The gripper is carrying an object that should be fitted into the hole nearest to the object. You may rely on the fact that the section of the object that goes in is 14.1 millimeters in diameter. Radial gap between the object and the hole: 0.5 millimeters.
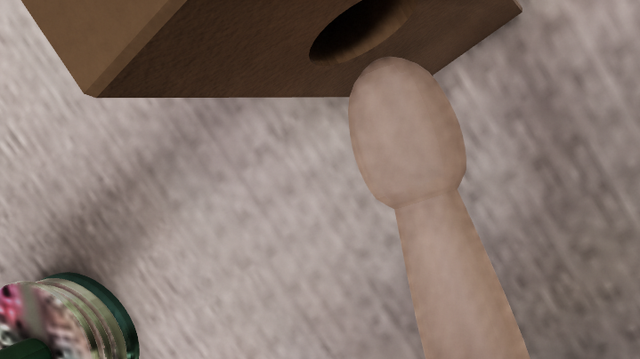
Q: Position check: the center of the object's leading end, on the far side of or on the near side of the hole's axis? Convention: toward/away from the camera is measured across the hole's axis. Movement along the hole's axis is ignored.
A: Far side
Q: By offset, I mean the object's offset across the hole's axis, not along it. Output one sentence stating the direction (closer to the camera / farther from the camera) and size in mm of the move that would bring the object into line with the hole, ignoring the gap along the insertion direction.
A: Move it 1.7 mm closer to the camera.
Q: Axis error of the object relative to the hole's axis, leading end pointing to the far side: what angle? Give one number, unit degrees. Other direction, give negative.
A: 0
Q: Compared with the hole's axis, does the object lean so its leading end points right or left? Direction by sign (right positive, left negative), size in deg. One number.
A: 12
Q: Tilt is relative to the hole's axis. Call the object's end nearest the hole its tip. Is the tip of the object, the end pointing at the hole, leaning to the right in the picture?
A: Yes
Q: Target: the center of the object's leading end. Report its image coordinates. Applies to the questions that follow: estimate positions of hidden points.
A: (381, 61)
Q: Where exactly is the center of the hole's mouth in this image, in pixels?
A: (364, 29)
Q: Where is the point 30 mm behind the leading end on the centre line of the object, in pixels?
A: (452, 283)
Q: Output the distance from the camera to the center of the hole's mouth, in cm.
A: 6.3 cm
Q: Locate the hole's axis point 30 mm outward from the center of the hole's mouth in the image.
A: (485, 241)
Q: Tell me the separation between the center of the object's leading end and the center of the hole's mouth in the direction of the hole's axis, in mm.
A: 3.7 mm
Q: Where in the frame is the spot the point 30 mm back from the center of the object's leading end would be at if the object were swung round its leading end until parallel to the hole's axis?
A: (497, 264)
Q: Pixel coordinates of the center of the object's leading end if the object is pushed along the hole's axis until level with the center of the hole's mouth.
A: (366, 34)
